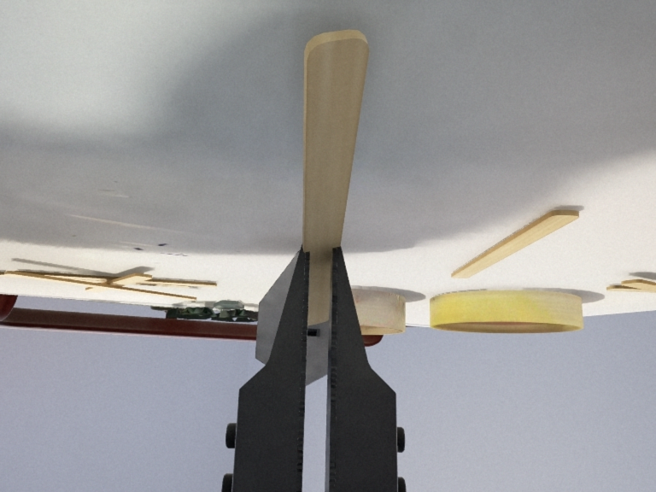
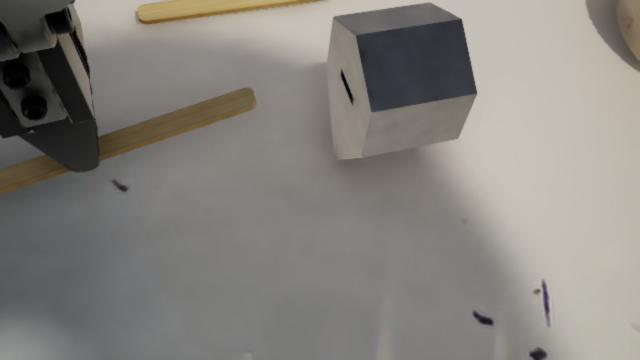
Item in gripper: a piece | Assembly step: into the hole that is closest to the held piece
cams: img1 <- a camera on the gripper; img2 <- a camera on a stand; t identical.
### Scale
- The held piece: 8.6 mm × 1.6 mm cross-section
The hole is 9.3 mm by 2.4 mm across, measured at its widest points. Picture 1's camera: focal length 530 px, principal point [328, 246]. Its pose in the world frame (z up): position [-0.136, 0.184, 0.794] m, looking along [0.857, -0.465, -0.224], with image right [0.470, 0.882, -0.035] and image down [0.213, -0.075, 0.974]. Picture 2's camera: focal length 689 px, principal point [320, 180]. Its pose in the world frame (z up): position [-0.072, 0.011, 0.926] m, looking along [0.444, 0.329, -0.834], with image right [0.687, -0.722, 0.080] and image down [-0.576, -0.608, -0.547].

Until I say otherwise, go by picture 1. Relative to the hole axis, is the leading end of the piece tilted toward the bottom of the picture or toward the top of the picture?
Down
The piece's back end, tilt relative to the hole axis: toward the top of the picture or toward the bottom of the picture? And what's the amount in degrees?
14° up
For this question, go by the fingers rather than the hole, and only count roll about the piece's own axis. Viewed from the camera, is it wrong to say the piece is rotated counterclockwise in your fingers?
No
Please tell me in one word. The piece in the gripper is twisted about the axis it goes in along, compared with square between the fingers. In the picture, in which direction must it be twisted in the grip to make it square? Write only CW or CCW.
CW
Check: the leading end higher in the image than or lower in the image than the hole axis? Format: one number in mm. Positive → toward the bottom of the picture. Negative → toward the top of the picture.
-1.7
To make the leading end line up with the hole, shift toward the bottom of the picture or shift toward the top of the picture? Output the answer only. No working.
Down
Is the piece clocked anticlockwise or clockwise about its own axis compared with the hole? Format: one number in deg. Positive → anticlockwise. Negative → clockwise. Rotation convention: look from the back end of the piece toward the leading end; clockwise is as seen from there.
15
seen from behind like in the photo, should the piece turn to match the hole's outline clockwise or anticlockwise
clockwise
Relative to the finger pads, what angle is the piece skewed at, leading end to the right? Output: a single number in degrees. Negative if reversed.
0
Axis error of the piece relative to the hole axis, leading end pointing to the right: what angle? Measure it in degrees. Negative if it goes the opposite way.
0
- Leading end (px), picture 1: [315, 321]
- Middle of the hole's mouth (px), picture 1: [304, 332]
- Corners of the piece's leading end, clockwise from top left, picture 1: [302, 321], [327, 316], [328, 321], [303, 326]
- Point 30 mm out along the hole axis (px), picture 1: [303, 325]
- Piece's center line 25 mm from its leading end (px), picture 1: [317, 292]
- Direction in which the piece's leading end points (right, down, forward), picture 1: [-0.05, 0.46, 0.89]
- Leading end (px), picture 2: [255, 96]
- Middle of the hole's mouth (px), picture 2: [346, 86]
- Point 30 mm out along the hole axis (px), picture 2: [240, 105]
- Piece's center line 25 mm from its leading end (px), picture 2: [168, 125]
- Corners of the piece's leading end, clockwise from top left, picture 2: [251, 85], [253, 90], [258, 107], [256, 102]
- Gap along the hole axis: 25.1 mm
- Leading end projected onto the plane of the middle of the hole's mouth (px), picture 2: [342, 81]
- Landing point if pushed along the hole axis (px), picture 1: [314, 327]
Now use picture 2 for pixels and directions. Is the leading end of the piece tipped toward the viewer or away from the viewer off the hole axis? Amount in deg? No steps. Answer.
11° toward
